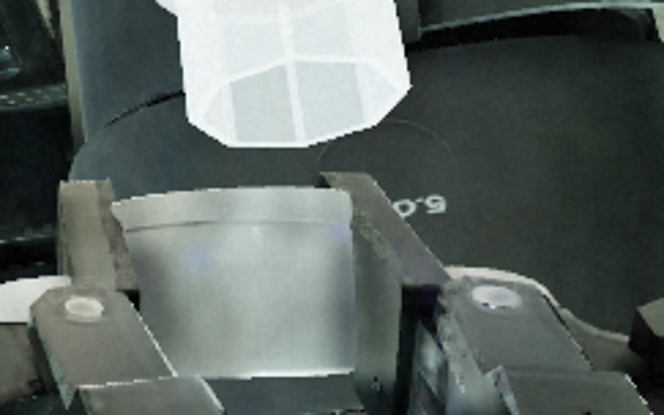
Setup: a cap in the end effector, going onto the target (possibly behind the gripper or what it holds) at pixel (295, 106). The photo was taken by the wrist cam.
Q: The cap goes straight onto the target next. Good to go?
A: No. Tilt the cap's back end 4° right and 14° to the near side, pivoting on its leading end. Move the cap 10.3 mm right and 14.5 mm to the near side. Then push it straight on.
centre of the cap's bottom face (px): (226, 200)
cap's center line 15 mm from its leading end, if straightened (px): (240, 306)
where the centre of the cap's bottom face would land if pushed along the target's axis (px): (221, 163)
